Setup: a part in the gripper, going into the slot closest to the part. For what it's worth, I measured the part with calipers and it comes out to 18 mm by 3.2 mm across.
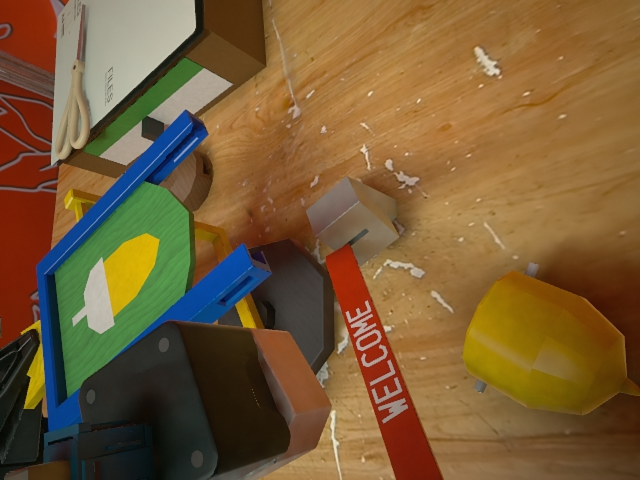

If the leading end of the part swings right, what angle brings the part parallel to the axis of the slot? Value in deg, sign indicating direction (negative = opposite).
-1.3
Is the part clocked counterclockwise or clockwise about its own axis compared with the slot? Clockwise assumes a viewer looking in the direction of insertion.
clockwise
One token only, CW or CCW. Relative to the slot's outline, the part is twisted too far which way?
CW
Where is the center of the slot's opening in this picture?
[355, 239]
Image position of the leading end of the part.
[337, 250]
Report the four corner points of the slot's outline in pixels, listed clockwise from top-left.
[342, 246], [365, 228], [369, 231], [346, 249]
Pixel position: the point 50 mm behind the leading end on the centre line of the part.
[360, 314]
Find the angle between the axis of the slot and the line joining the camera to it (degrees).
45.5 degrees
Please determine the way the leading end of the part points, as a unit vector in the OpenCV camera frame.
[-0.22, -0.66, 0.72]
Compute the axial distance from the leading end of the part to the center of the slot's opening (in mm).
3.1 mm
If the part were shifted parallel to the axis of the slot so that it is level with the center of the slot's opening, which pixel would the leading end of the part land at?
[335, 246]
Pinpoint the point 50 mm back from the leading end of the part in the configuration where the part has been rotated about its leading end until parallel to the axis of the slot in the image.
[362, 313]
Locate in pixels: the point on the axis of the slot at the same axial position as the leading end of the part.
[357, 242]
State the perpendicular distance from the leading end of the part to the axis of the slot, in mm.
13.1 mm
